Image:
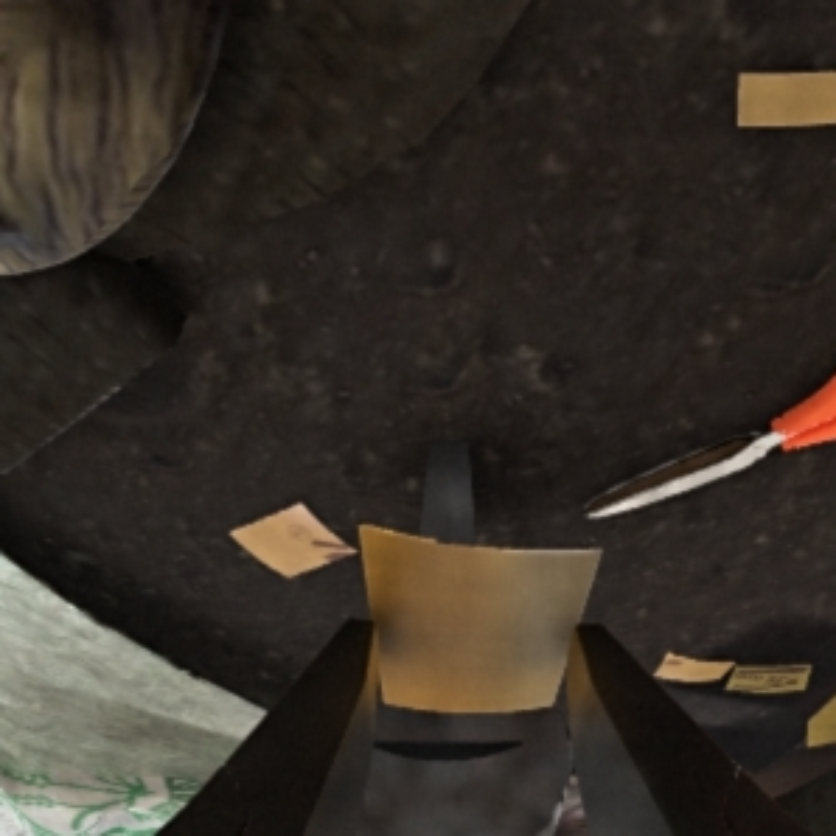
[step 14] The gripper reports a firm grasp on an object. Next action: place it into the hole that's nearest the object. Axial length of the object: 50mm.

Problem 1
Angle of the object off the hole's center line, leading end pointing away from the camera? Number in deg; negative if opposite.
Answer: 0.0

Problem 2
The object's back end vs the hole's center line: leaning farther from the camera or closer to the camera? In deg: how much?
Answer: 0.0°

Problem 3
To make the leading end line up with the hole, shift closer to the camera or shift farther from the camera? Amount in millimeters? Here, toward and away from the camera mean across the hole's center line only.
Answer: 4.1 mm farther

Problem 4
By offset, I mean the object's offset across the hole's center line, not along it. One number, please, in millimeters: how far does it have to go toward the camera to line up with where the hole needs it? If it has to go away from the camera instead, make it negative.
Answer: -4.1 mm

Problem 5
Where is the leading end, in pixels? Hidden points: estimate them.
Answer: (468, 709)

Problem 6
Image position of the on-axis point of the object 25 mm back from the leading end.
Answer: (467, 637)

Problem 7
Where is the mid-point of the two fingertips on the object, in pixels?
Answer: (481, 636)

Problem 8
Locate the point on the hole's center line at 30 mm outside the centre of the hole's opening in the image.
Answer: (437, 687)

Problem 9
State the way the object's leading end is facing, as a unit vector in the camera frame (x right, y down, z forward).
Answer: [-0.01, 0.73, 0.69]

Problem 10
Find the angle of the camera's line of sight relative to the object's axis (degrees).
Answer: 24.1

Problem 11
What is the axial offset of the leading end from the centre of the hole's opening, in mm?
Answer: 29.0

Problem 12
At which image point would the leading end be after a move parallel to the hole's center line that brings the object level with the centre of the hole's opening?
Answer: (470, 769)
